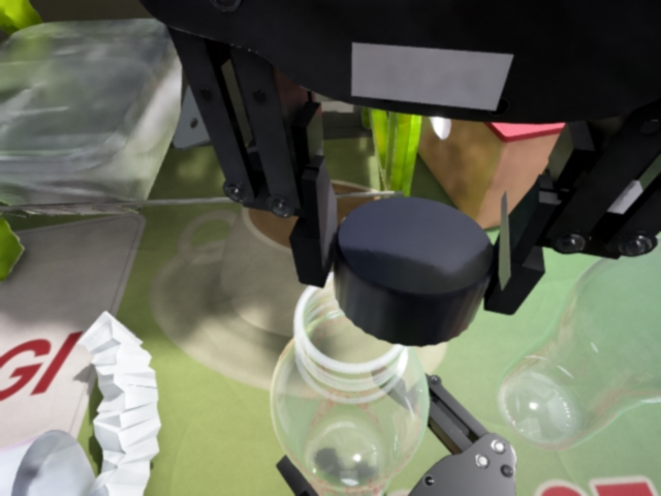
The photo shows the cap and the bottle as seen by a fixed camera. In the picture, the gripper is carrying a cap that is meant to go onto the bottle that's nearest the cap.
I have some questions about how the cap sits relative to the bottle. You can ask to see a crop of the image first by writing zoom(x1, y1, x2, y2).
zoom(210, 150, 540, 480)
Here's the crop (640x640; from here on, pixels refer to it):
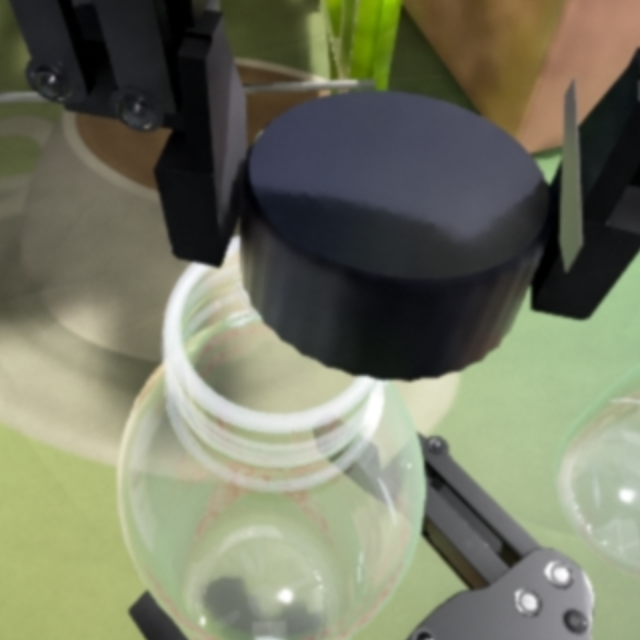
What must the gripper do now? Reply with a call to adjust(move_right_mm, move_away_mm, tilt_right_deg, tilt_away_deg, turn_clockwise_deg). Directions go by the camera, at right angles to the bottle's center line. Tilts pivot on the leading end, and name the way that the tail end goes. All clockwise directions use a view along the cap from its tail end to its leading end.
adjust(-13.7, -8.2, 0, -10, 0)
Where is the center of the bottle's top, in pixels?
(275, 317)
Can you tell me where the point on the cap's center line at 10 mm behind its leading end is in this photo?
(386, 214)
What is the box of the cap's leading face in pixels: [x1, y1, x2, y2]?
[240, 177, 519, 381]
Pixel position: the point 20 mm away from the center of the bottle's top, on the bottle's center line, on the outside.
(277, 237)
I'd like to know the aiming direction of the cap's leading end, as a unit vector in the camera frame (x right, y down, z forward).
[-0.01, 0.76, 0.65]
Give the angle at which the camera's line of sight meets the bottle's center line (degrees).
30
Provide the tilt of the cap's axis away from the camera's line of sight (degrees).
45
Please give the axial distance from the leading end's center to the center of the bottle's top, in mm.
5
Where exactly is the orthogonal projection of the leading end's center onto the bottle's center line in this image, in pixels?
(275, 298)
